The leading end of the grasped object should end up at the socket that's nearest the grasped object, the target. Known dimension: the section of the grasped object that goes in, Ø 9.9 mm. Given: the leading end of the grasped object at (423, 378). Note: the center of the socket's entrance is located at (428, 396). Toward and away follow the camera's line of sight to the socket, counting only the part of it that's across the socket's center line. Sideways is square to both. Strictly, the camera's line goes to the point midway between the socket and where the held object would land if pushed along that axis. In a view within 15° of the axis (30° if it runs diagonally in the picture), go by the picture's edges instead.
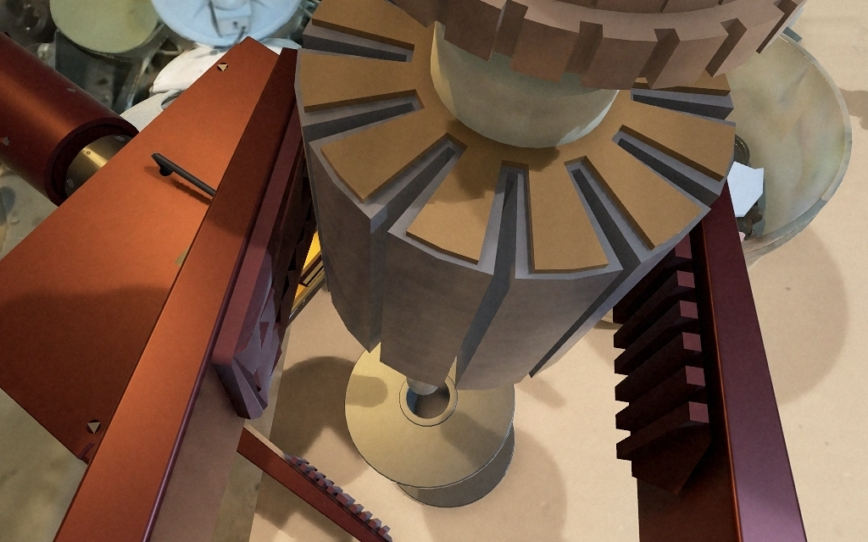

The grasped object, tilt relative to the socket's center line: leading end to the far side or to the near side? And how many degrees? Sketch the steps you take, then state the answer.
Leading end at (423, 378)
50 mm back along its center line: (443, 317)
If it were straight, that would be at (391, 310)
The difference has a component of 26.5 px to the near side
At about 4.31 px/mm, that's 26.5 / 4.31 = 6.1 mm
Its top leans asin(6.1 / 50) = 7° that way, so its leading end points to the far side
Answer: far side, 7 degrees

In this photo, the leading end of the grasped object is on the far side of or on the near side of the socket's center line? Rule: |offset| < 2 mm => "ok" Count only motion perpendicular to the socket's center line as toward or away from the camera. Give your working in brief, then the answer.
Leading end at (423, 378), socket at (428, 396)
Gap along the axis ≈ 21.9 mm
Pushed straight in, it lands at (432, 398)
Its miss has a component of 3.6 px to the near side
Scale that way ≈ 3.04 px/mm
Offset = 3.6 / 3.04 = 1.2 mm
Answer: ok

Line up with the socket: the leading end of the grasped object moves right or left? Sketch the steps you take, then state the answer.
Leading end at (423, 378), socket at (428, 396)
Gap along the axis ≈ 21.9 mm
Pushed straight in, it lands at (432, 398)
Its miss has a component of 3.3 px right
Scale that way ≈ 3.14 px/mm
Offset = 3.3 / 3.14 = 1.1 mm
Answer: left

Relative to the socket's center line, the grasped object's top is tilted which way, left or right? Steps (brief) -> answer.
Leading end at (423, 378)
50 mm back along its center line: (443, 317)
If it were straight, that would be at (391, 310)
The difference has a component of 43.6 px right
At about 4.73 px/mm, that's 43.6 / 4.73 = 9.2 mm
Its top leans asin(9.2 / 50) = 11° that way, so its leading end points left
Answer: right

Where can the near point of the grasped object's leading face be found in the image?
(430, 394)

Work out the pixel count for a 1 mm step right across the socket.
3.1

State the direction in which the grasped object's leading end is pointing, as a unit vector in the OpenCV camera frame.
[-0.10, 0.42, 0.90]

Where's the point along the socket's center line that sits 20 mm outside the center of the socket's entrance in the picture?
(419, 378)

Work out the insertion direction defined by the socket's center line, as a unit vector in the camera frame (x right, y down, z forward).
[0.12, 0.45, 0.88]
